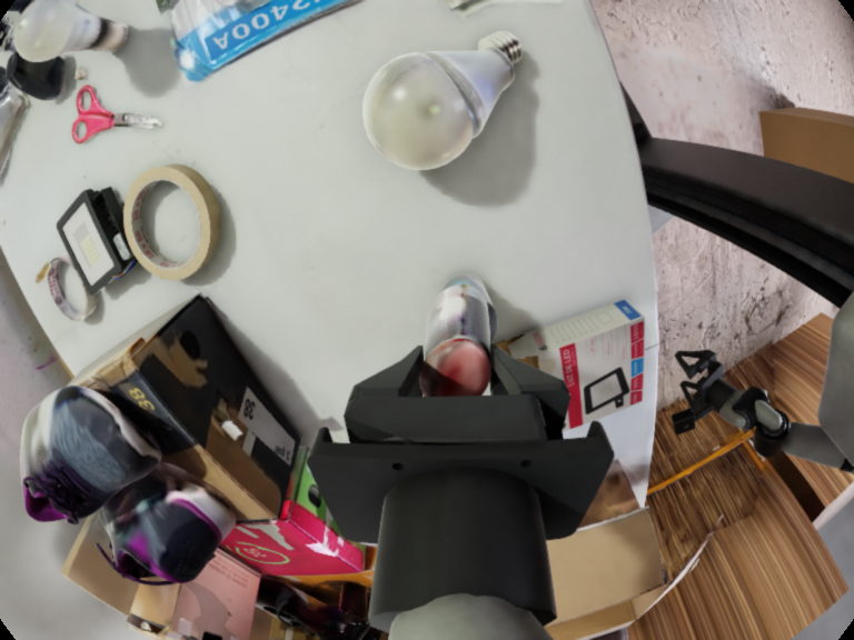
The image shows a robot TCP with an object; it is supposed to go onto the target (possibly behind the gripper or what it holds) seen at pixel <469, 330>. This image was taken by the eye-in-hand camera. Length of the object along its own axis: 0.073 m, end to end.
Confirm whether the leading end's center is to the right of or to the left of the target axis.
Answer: left
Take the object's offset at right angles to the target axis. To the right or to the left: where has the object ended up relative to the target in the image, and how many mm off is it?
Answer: To the left, 6.1 mm
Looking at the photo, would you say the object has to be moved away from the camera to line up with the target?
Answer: Yes
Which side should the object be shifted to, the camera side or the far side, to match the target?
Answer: The far side, 14.0 mm.
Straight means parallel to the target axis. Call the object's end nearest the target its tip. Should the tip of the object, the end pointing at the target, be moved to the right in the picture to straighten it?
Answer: No
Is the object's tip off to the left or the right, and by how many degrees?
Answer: The right, 5°
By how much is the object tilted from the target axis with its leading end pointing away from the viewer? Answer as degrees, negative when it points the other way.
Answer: 3
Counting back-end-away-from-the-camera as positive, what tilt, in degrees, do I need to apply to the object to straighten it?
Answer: 3 degrees
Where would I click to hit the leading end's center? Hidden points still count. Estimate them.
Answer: [457, 318]
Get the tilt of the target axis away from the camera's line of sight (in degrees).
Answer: 32 deg
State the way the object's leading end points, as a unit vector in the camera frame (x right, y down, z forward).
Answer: [0.07, -0.46, 0.88]
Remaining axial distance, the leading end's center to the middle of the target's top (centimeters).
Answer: 0.30 cm
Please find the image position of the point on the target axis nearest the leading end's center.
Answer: [470, 333]
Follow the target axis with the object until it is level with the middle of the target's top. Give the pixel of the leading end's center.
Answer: [457, 315]
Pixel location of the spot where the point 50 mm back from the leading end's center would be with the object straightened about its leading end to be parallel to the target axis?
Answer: [466, 361]
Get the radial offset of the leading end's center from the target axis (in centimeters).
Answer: 1.53 cm
